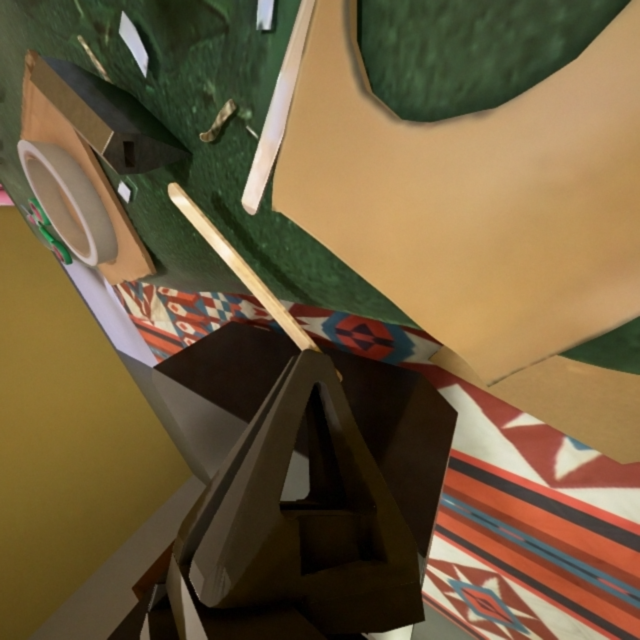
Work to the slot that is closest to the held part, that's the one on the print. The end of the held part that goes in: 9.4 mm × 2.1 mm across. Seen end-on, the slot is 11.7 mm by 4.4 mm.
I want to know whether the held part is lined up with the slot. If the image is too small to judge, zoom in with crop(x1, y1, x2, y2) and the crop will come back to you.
crop(80, 110, 240, 270)
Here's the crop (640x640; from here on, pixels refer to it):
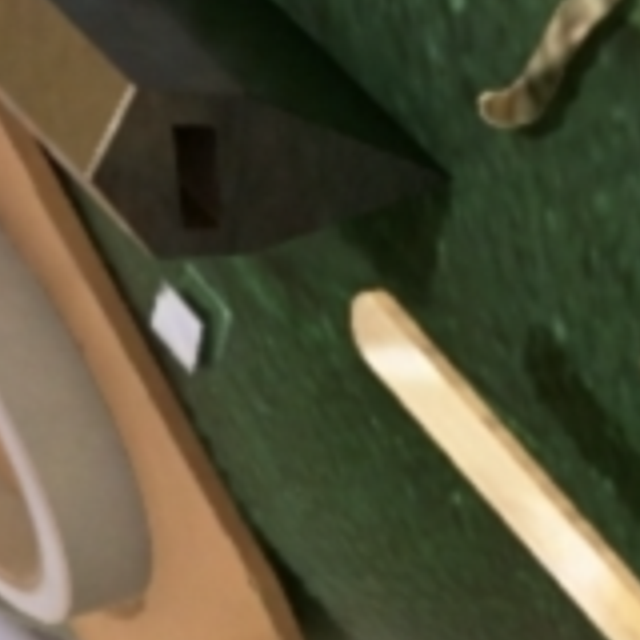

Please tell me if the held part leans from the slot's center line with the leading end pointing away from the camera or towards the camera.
towards

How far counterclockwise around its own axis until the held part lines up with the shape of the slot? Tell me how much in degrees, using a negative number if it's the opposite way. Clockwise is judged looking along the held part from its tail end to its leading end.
-2

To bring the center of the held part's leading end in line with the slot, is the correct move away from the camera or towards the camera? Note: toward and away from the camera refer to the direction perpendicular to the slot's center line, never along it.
towards

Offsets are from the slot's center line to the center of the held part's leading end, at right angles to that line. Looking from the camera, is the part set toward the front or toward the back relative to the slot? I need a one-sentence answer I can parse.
It is set toward the back.
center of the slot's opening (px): (199, 179)
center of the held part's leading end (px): (360, 308)
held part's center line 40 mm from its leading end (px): (593, 579)
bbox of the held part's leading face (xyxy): [349, 280, 372, 334]
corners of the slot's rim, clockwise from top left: (171, 124), (216, 125), (223, 229), (182, 230)
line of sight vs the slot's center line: 41°
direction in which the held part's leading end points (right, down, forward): [-0.64, -0.76, -0.07]
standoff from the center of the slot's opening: 20.0 mm
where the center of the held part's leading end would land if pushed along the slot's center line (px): (248, 193)
